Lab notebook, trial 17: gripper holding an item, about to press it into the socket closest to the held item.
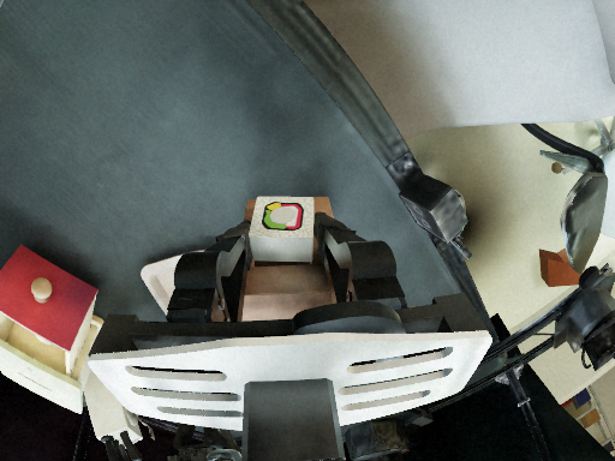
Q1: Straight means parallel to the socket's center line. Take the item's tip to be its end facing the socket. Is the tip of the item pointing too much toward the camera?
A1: No
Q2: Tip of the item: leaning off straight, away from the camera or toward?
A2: Away
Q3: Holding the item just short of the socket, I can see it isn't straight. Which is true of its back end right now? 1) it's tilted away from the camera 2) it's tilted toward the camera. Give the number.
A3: 2
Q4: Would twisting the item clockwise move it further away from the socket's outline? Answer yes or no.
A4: Yes
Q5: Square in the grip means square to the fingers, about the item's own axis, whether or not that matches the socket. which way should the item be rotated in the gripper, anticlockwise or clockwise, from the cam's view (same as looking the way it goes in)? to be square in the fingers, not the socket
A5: anticlockwise
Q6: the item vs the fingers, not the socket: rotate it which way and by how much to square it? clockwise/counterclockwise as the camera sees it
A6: counterclockwise, 6°
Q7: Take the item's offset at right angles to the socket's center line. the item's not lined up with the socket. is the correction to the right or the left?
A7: to the left
